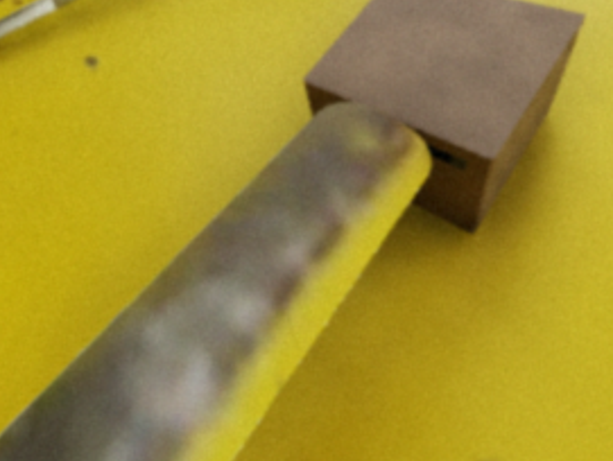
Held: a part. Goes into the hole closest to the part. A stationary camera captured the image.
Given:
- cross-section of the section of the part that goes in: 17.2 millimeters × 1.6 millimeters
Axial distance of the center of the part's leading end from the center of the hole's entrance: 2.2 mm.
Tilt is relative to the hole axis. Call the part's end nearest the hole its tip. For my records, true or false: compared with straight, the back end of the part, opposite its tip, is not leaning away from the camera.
True
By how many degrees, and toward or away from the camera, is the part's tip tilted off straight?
15 degrees, away from the camera.
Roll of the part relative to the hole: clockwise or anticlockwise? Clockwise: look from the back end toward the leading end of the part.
Clockwise
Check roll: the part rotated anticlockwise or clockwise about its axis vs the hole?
Clockwise
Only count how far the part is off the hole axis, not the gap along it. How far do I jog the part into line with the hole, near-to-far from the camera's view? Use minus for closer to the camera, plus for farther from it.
+6.9 mm
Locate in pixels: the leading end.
(389, 119)
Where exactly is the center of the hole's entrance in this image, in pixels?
(394, 134)
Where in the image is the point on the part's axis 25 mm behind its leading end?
(293, 232)
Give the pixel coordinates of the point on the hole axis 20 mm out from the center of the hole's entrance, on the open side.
(324, 230)
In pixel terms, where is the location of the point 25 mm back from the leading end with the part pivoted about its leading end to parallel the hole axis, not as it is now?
(290, 252)
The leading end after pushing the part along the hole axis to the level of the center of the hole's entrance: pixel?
(396, 109)
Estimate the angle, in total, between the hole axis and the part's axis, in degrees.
15 degrees
